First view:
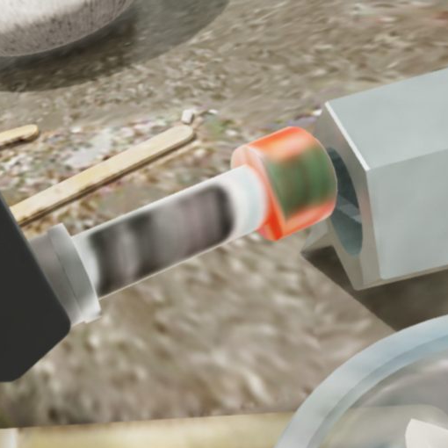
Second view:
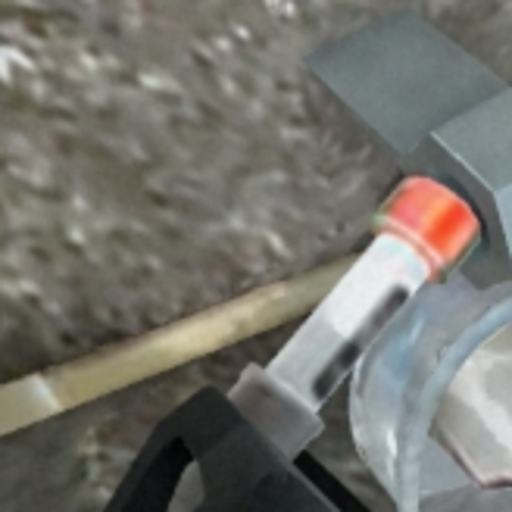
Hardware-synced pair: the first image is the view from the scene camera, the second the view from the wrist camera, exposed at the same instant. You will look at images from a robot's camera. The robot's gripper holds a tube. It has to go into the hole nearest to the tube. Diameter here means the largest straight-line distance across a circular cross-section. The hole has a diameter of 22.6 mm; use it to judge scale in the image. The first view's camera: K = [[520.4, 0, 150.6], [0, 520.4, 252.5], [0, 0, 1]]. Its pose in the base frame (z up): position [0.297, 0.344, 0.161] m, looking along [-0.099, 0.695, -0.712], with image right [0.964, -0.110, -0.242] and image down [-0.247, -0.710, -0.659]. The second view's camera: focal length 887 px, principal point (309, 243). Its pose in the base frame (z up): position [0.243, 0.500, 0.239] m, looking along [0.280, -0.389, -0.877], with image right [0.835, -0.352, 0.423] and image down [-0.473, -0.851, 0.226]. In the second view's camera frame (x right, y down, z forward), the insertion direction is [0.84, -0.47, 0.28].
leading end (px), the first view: (309, 171)
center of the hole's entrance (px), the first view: (340, 202)
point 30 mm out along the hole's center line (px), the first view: (195, 239)
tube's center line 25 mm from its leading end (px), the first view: (201, 218)
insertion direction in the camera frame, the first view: [0.96, -0.25, -0.10]
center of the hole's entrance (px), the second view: (455, 216)
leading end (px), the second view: (445, 205)
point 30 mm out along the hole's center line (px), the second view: (339, 284)
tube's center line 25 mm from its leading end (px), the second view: (369, 296)
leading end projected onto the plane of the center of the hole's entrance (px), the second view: (461, 196)
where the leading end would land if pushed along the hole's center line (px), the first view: (330, 166)

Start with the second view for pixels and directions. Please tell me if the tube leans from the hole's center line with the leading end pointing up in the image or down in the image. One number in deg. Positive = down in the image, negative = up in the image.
-19

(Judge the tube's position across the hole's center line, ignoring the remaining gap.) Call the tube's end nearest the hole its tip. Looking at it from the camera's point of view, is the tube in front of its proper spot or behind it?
front

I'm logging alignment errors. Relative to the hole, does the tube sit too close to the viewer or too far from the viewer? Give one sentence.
It sits too close to the viewer.

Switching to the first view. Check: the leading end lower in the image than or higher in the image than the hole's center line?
higher

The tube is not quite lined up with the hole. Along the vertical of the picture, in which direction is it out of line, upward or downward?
Upward
